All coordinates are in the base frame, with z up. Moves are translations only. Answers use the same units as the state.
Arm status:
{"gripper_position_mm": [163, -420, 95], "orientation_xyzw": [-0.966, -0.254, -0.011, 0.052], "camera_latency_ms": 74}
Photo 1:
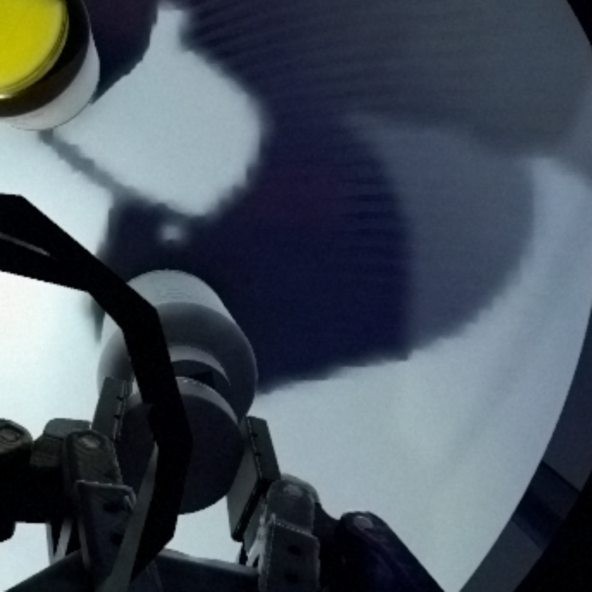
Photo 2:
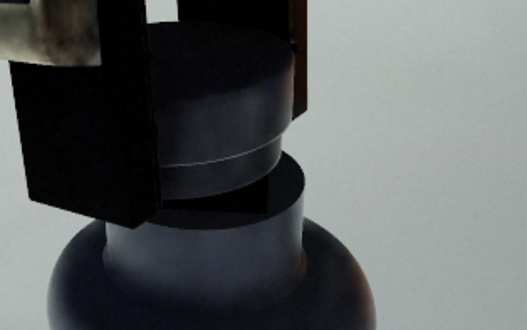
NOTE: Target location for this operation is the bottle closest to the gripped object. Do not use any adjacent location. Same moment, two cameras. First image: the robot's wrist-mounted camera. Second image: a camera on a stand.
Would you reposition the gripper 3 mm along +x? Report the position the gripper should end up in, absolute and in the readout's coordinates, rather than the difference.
[166, -420, 95]
